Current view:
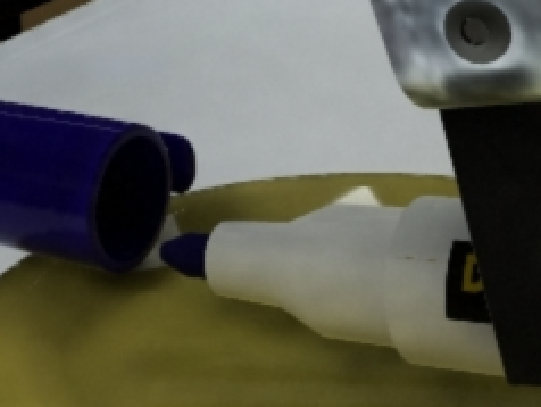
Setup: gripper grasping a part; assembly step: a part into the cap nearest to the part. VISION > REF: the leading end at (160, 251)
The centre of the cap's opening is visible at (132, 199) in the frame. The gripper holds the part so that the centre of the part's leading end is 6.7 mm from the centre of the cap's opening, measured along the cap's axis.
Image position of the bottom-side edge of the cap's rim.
(118, 262)

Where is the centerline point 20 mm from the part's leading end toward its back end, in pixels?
(339, 270)

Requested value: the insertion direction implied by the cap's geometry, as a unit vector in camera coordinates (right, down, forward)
[-0.81, -0.11, 0.57]

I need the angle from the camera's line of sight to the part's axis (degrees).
56

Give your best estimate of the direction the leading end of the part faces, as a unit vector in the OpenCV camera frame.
[-0.79, 0.00, 0.61]

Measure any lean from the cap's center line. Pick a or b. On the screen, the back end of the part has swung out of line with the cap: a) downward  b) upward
b

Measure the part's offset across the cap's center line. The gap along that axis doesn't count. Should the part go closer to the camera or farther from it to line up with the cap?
Farther

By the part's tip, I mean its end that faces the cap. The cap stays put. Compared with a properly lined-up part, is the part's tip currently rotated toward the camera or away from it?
The tip is rotated 3° away from the camera.

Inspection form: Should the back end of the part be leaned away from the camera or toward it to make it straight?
The back end should be leaned 3° away from the camera.

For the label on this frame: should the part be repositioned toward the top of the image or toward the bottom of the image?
Top
